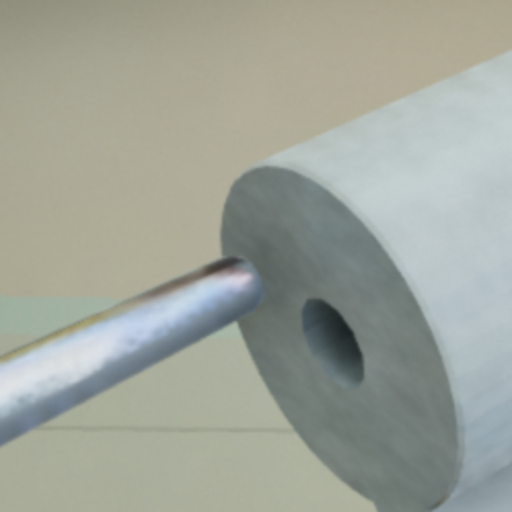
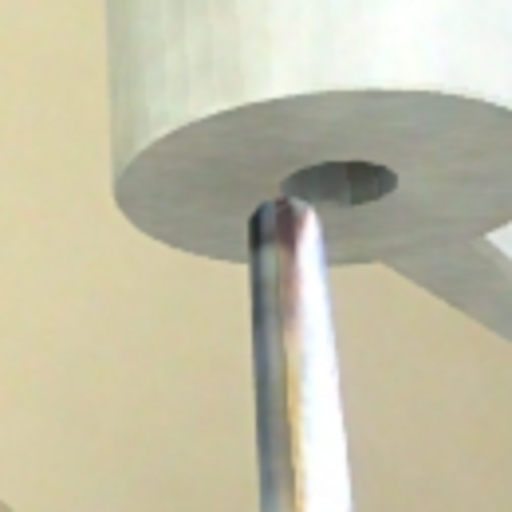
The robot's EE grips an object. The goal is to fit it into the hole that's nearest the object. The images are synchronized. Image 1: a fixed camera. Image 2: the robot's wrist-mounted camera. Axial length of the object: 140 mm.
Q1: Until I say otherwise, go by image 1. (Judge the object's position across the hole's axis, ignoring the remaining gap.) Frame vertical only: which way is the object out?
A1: Toward the top
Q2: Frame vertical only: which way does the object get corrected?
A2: Toward the bottom
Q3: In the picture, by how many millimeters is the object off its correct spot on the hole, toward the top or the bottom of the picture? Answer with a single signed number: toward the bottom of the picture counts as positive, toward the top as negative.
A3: -10.8 mm
